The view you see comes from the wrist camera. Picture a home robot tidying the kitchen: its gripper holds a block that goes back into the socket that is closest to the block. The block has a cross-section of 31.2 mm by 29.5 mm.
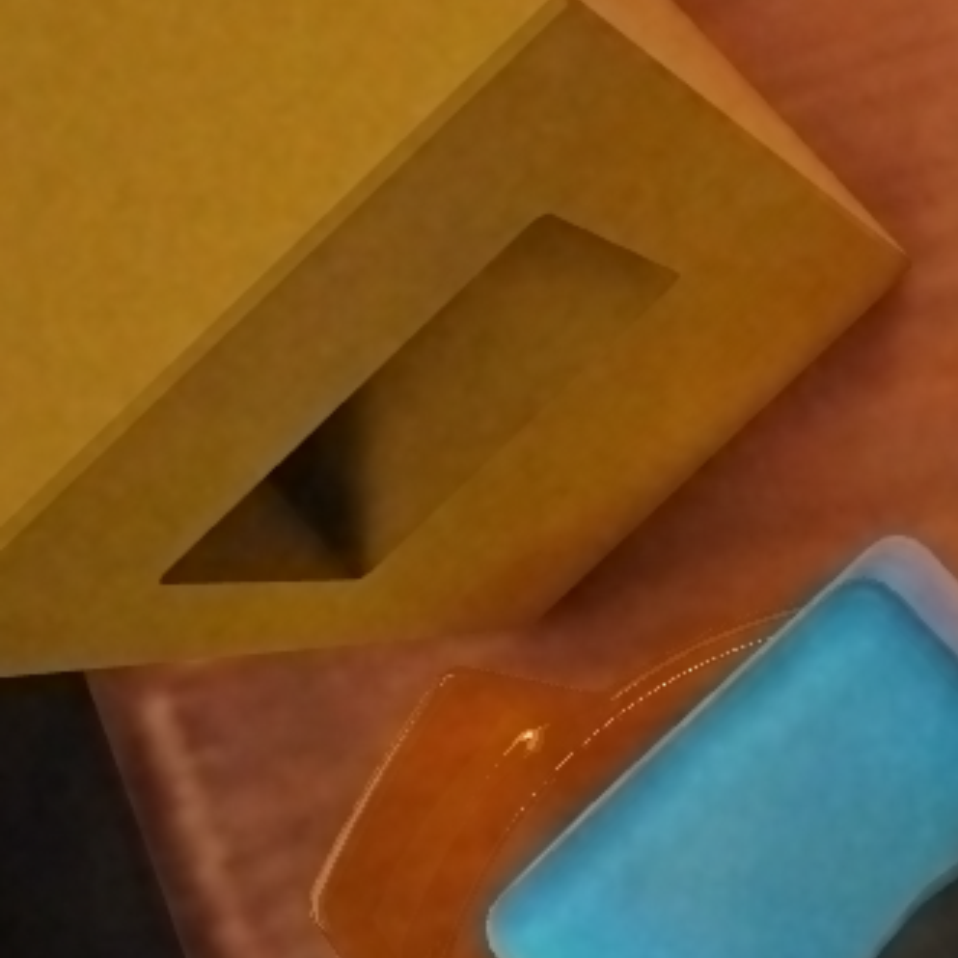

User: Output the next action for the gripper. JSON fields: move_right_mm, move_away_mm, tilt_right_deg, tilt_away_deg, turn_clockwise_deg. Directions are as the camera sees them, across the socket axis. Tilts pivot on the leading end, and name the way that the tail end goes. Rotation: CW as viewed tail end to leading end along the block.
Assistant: {"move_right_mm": 0.1, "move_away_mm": 9.4, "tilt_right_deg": -2, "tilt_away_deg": -8, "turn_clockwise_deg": 0}

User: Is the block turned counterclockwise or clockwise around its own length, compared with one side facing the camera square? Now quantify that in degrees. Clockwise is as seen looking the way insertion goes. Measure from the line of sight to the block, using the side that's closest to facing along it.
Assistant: counterclockwise, 13 deg

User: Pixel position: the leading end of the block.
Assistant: (702, 704)

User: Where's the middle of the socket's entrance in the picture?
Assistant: (443, 415)

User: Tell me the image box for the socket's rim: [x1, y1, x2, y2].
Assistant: [151, 210, 683, 584]

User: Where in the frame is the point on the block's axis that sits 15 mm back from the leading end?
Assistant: (866, 876)

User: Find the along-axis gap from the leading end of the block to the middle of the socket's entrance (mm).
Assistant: 27.6 mm

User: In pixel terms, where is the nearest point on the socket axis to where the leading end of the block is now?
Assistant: (715, 716)
